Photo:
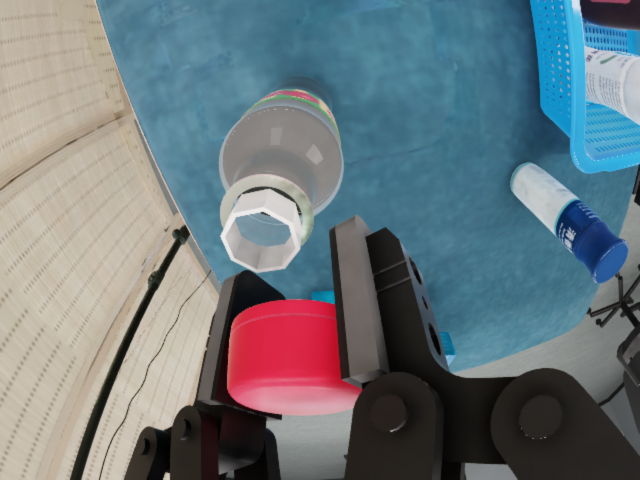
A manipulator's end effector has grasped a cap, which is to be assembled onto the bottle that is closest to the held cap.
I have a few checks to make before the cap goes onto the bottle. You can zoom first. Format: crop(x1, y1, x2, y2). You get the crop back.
crop(140, 120, 500, 480)
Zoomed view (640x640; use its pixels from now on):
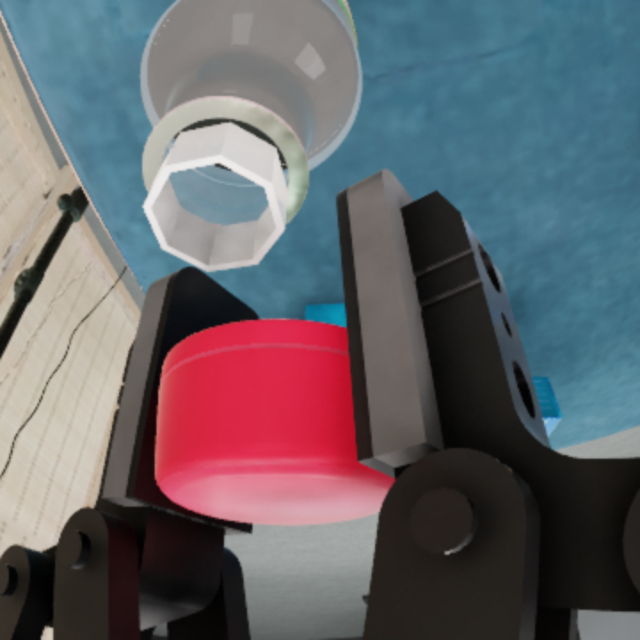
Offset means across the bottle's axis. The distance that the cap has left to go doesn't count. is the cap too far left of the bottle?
no
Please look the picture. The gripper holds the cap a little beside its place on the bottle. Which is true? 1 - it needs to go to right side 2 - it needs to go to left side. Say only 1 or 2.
2
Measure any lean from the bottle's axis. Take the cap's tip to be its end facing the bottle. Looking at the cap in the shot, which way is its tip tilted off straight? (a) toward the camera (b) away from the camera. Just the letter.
a
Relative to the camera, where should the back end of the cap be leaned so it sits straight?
Toward the camera
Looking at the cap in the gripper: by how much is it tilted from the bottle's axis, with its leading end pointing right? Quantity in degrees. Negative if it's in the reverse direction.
-3
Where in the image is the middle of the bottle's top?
(212, 217)
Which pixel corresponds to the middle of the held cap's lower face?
(284, 382)
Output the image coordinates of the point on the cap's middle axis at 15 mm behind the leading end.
(282, 496)
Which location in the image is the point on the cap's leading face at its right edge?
(399, 389)
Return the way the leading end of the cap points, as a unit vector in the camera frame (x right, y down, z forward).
[-0.02, -0.72, 0.69]
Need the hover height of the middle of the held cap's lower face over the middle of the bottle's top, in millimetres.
34 mm
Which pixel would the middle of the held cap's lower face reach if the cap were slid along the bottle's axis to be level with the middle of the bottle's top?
(292, 223)
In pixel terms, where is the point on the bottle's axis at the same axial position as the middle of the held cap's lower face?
(175, 373)
